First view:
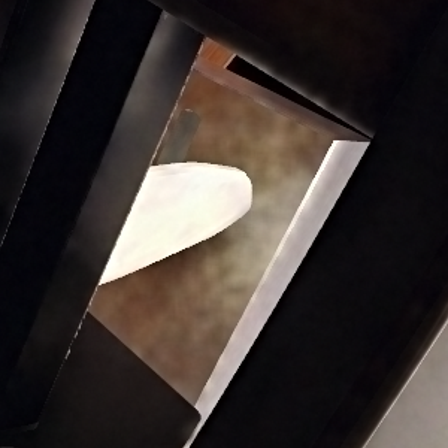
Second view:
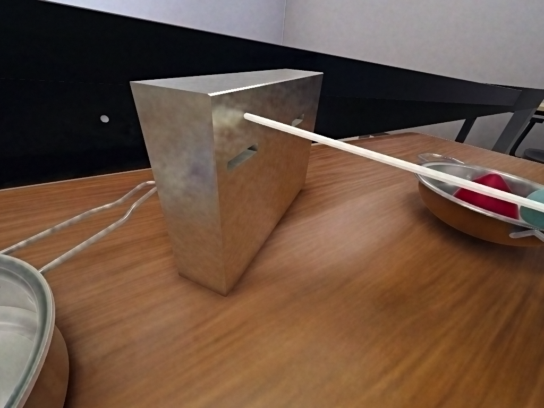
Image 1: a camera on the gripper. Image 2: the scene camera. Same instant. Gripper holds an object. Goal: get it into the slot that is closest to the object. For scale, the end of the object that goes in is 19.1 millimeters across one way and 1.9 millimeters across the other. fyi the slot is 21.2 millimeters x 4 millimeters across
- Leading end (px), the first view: (244, 208)
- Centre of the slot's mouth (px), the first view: (164, 174)
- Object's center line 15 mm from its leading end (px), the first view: (188, 216)
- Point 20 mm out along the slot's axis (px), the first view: (108, 175)
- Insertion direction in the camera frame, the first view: [0.49, -0.07, 0.87]
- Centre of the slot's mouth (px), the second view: (244, 156)
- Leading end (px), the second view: (244, 115)
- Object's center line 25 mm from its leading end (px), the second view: (322, 140)
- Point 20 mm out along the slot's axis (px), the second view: (298, 169)
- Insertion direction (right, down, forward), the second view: [-0.91, -0.28, 0.30]
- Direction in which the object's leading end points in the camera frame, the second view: [-0.93, -0.34, 0.10]
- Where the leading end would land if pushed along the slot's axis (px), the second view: (241, 114)
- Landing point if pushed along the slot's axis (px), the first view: (246, 208)
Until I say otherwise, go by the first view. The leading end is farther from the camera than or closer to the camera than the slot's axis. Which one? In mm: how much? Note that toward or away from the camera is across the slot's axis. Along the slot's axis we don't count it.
13 mm closer
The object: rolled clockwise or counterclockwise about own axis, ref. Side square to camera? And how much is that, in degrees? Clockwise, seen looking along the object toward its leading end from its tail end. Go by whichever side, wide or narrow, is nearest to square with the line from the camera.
34.6 degrees counterclockwise
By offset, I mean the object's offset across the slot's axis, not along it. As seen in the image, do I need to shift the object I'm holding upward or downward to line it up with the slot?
upward
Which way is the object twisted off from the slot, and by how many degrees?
Clockwise, 19.3°
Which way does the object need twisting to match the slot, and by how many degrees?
Counterclockwise, 19.3°
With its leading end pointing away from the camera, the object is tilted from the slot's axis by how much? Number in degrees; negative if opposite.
-12.1
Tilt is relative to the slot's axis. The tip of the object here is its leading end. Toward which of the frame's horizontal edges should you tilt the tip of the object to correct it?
Toward the bottom edge
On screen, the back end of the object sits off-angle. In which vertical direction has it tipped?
Down
